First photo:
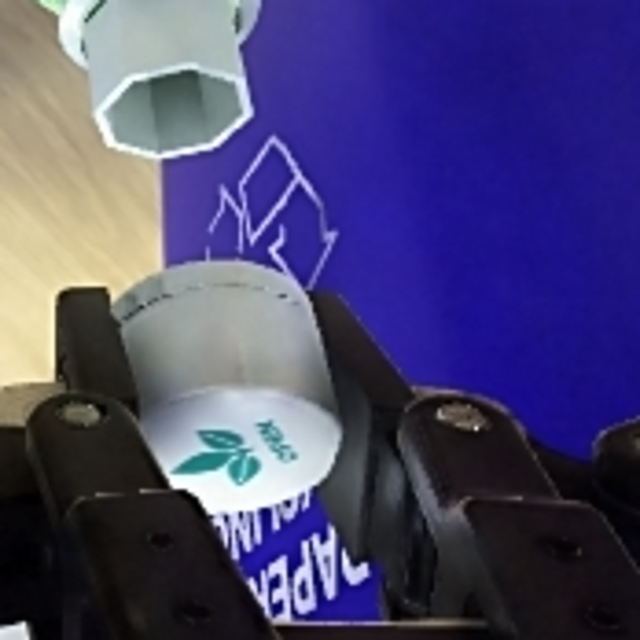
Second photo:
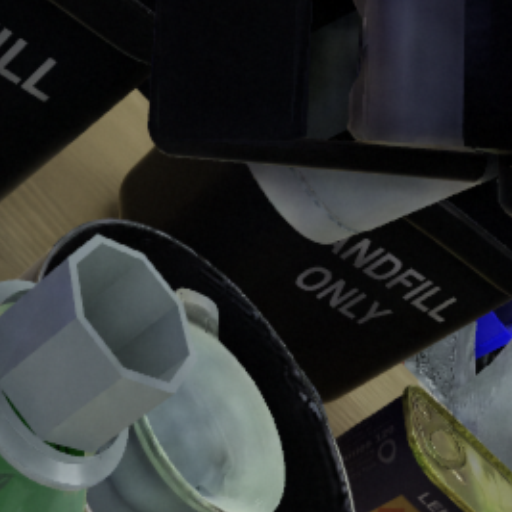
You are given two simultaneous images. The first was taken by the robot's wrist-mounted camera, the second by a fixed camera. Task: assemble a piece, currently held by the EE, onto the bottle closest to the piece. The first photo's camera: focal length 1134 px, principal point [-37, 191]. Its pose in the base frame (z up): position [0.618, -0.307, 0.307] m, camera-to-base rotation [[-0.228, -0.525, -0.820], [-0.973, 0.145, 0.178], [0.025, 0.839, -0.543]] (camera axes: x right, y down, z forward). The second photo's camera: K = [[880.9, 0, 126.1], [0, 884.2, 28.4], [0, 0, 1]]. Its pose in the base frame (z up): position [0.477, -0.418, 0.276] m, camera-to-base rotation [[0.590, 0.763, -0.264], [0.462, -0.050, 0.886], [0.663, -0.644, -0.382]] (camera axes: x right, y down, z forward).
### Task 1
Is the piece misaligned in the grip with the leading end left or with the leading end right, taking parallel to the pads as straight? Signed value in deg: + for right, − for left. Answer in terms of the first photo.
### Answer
0
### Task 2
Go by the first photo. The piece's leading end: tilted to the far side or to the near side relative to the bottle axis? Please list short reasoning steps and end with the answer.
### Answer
If it were straight, the piece would be seen about 65° from end-on
It's seen about 52° from end-on
Its back end leans 65 - 52 = 13° to the near side, so its leading end points to the far side
Answer: far side
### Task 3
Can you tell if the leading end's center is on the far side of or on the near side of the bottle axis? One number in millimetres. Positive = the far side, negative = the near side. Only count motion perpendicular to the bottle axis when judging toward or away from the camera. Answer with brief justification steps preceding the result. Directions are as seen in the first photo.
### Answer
The first photo: leading end at [204, 329], bottle at [173, 113]
The second photo: leading end at [281, 132], bottle at [133, 309]
Let g be the gap along the axis, d the offset away from the first photo's camera, and s the offset to the right in the first photo
s ≈ -0.3 mm
In the first photo it looks 30.6 mm out along the axis: 0.81 g + 0.58 d = 30.6
In the second photo it looks -5.9 mm across the axis (down is positive): -1.0 d - 0.01 s = -5.9
Solving: g = 33.6 mm, d = 5.9 mm
Answer: 5.9
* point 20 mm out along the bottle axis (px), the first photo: [191, 226]
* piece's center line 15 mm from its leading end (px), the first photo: [220, 418]
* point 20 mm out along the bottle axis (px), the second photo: [234, 229]
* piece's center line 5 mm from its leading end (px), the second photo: [315, 116]
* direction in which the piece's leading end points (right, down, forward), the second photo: [-0.77, 0.45, 0.45]
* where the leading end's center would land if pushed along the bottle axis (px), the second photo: [110, 273]
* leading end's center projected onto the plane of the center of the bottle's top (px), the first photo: [174, 135]
